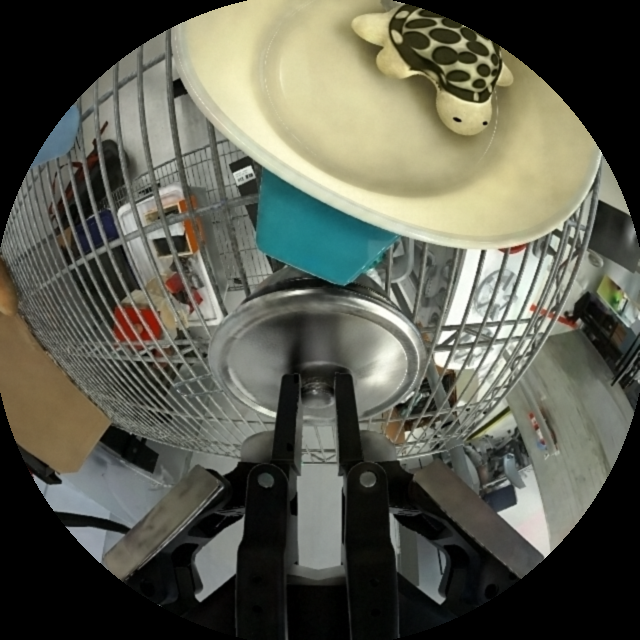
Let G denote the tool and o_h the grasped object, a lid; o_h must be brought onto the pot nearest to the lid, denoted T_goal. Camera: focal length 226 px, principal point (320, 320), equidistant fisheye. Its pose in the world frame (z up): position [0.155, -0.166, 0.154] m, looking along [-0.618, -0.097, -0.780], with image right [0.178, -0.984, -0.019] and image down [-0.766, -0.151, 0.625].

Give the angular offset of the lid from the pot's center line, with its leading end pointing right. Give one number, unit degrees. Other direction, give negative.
-1
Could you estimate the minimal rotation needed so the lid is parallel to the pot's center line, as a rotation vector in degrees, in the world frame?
[-1, 2, 0]
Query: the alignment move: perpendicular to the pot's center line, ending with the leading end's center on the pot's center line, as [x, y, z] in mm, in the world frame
[-5.6, -1.3, 0.0]
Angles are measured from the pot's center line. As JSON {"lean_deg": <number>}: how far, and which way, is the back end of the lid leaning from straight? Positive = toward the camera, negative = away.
{"lean_deg": -2}
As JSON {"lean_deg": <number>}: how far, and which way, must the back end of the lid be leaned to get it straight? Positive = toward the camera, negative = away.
{"lean_deg": 2}
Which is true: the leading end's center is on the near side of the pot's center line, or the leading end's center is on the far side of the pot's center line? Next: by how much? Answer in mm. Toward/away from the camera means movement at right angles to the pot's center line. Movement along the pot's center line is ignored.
5.7 mm to the near side
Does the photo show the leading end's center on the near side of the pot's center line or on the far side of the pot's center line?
near side
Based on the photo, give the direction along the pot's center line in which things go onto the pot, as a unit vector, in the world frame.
[0.00, 0.00, -1.00]
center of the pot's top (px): (318, 364)
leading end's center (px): (317, 380)
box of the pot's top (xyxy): [224, 278, 413, 410]
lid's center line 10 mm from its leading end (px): (317, 399)
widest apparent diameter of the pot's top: 190 px
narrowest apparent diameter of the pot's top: 131 px
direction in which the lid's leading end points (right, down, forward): [0.00, -0.65, 0.76]
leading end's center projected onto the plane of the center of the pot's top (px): (318, 356)
